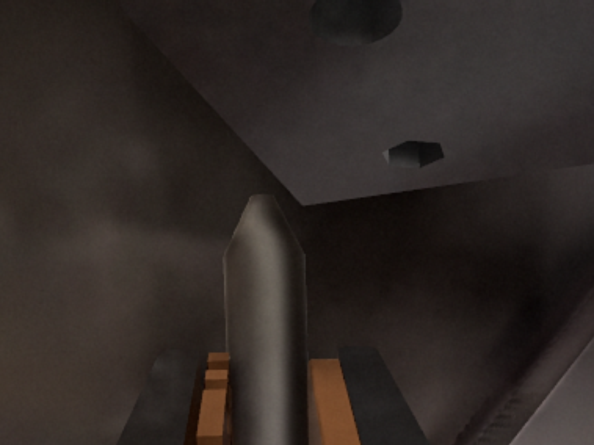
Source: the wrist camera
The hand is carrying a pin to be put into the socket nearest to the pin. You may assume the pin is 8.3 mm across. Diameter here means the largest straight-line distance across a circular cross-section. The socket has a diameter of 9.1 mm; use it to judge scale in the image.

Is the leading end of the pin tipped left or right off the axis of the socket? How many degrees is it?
Left, 1°
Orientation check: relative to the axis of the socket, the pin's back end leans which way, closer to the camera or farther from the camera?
Farther
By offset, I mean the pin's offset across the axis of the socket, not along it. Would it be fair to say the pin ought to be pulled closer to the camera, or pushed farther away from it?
pulled
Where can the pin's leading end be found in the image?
[262, 196]
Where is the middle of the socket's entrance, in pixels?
[355, 17]
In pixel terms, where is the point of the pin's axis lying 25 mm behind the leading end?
[270, 439]
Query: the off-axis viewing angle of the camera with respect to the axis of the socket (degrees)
55°
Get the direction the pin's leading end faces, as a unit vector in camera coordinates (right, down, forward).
[-0.03, -1.00, -0.03]
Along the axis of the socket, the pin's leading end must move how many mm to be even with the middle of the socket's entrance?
15.8 mm
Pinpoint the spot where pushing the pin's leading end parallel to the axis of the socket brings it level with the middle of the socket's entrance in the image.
[262, 54]
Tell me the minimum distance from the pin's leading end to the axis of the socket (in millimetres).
11.0 mm
